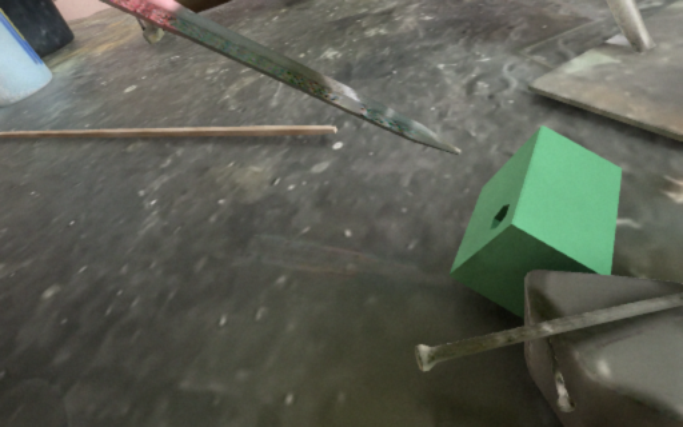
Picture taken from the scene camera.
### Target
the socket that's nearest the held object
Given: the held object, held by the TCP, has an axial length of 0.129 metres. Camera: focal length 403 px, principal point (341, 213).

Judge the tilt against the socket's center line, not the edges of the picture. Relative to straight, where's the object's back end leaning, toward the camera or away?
It's leaning toward the camera.
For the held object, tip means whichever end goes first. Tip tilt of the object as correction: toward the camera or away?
As correction, the tip should be tilted 4° toward the camera.
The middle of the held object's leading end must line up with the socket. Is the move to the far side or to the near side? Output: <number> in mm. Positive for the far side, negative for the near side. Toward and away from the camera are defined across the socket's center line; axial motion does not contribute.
-3
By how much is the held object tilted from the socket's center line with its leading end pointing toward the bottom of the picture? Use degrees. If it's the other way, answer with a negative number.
-4
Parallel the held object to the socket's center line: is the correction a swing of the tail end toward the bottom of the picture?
no
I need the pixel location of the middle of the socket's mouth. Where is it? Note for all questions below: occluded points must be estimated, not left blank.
(499, 216)
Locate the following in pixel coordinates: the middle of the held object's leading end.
(459, 153)
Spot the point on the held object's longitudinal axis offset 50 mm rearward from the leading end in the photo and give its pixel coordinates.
(281, 69)
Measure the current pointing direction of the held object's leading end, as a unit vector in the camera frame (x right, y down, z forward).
[0.91, 0.43, -0.01]
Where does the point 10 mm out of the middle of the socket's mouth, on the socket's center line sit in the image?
(464, 196)
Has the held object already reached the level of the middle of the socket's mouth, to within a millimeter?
no
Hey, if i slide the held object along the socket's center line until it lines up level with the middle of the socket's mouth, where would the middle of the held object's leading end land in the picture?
(516, 184)
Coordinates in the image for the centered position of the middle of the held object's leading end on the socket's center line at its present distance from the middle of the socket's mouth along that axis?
(442, 184)
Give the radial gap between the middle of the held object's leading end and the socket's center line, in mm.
9 mm
